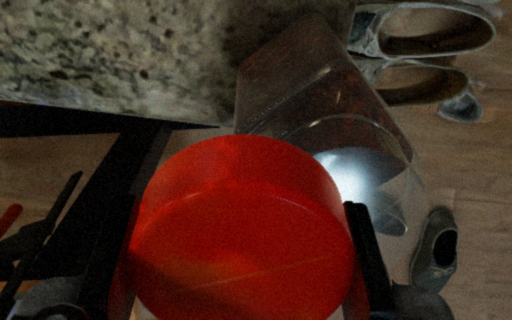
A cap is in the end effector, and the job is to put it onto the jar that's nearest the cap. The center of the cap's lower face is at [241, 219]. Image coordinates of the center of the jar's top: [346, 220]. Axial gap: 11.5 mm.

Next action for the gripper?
Swing the cap's rear end 5° nearer to the camera, pivoting on its leading end. Shift the cap 30 mm to the right and 13 mm further from the camera. Then push it straight on.
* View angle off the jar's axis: 36°
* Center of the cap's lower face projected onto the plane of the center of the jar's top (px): [242, 197]
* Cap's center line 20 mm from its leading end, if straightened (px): [239, 265]
